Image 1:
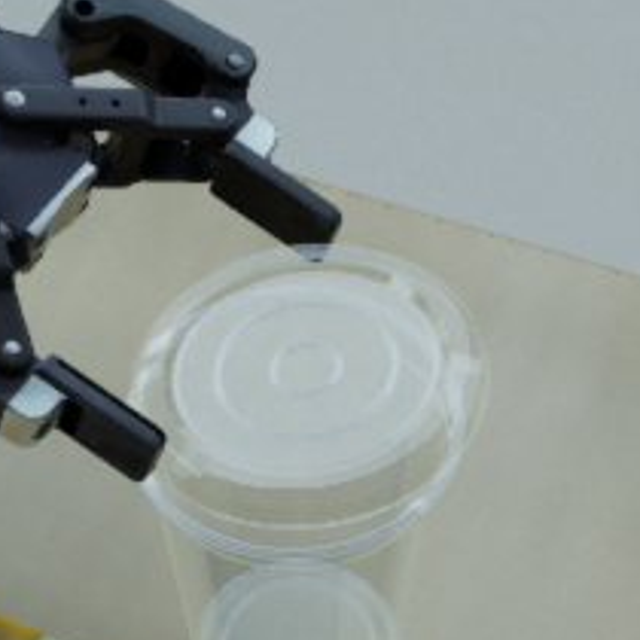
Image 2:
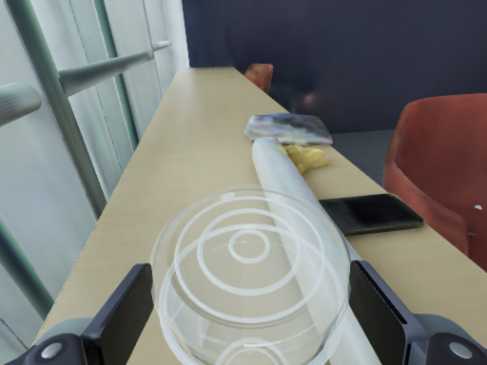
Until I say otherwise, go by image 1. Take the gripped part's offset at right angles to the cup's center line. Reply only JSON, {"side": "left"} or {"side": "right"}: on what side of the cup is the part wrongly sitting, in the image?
{"side": "right"}
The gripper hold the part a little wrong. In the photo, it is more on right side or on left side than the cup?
Right side
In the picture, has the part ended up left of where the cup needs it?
No
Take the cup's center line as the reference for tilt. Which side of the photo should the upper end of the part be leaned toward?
The right.
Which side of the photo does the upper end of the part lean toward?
The left.
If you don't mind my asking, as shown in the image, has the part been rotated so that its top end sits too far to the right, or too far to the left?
Its top end sits 6° too far to the left.
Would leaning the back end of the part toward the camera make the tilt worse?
No
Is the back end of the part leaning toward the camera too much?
No
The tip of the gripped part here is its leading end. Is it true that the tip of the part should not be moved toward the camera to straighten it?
Yes
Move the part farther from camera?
Yes
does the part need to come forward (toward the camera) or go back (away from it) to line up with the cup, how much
back, 1.7 mm
